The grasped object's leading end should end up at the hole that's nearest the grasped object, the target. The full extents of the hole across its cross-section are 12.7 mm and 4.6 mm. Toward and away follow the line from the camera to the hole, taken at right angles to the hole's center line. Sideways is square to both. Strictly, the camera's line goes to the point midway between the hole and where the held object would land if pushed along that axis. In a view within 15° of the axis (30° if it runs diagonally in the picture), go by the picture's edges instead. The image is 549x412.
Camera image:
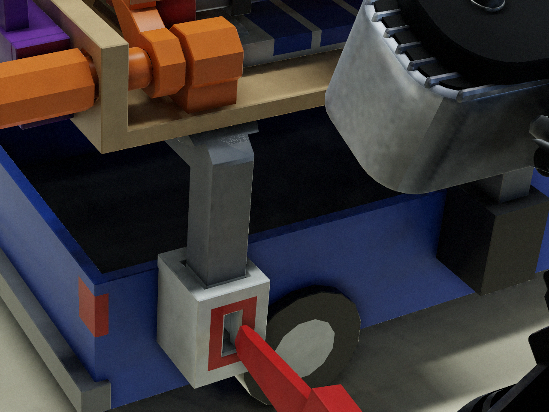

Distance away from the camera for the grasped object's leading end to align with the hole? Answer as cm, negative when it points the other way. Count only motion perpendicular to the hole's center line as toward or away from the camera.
0.20

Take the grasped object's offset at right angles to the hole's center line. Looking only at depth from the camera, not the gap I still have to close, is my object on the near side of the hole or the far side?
It's on the near side.

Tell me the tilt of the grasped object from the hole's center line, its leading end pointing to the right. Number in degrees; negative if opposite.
3

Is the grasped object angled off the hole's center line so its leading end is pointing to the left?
No

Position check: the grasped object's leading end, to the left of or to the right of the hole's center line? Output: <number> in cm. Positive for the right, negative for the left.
0.16

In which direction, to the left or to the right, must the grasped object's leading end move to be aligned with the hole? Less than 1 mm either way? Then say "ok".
Left

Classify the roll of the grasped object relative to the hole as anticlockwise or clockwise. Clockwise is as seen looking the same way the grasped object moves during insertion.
Clockwise

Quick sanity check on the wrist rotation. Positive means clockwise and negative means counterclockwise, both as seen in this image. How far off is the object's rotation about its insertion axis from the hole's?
12°

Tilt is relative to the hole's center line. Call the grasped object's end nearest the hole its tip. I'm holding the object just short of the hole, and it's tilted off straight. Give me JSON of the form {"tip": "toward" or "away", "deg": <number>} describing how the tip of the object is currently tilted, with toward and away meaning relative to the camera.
{"tip": "toward", "deg": 3}

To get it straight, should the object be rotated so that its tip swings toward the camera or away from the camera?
Away from the camera

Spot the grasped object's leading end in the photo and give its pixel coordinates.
[240, 333]

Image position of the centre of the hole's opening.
[232, 333]

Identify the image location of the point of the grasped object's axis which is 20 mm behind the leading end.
[275, 382]

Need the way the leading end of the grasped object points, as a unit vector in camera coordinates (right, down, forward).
[-0.48, -0.56, 0.67]

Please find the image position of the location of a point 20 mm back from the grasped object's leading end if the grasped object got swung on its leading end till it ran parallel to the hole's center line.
[278, 378]

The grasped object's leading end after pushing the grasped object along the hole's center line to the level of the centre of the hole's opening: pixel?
[233, 325]
